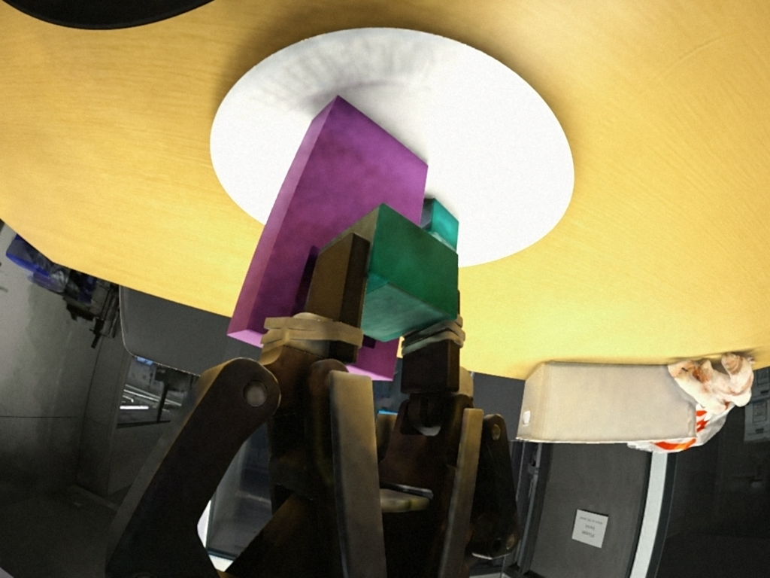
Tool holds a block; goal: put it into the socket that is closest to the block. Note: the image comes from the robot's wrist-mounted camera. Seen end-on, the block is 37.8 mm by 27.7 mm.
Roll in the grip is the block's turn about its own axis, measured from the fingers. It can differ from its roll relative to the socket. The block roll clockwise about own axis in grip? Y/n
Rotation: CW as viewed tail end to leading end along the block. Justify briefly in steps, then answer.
Across its leading end, its midline runs from x=345, y=329 to x=357, y=268
Square in the fingers, that would run from x=347, y=330 to x=355, y=267
So it's rolled about 3° clockwise
Answer: yes
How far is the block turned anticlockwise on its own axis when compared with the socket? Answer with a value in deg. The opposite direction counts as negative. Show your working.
Across its leading end, its midline runs from x=345, y=329 to x=357, y=268
Matched to the socket, that would run from x=346, y=329 to x=356, y=267
So it's rolled about 1° clockwise
Answer: -1
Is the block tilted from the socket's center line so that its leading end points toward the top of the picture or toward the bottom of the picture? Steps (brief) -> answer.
Leading end at x=351, y=297
30 mm back along its center line: x=403, y=271
If it were straight, that would be at x=404, y=283
The difference has a component of 11.4 px toward the top of the picture
At about 3.0 px/mm, that's 11.4 / 3.0 = 3.8 mm
Its tail end leans asin(3.8 / 30) = 7° that way, so its leading end points toward the bottom of the picture
Answer: down
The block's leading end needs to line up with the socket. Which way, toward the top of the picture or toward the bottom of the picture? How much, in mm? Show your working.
Leading end at x=351, y=297, socket at x=343, y=299
Gap along the axis ≈ 6.2 mm
Pushed straight in, it lands at x=342, y=299
Its miss has a component of 0.4 px toward the top of the picture
Scale that way ≈ 2.44 px/mm
Offset = 0.4 / 2.44 = 0.2 mm
Answer: 0.2 mm down
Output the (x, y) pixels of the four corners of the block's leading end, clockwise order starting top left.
x=319, y=247, x=391, y=285, x=383, y=344, x=302, y=311
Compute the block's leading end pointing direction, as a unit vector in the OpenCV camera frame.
[-0.64, 0.30, 0.71]
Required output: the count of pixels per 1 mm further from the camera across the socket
2.0
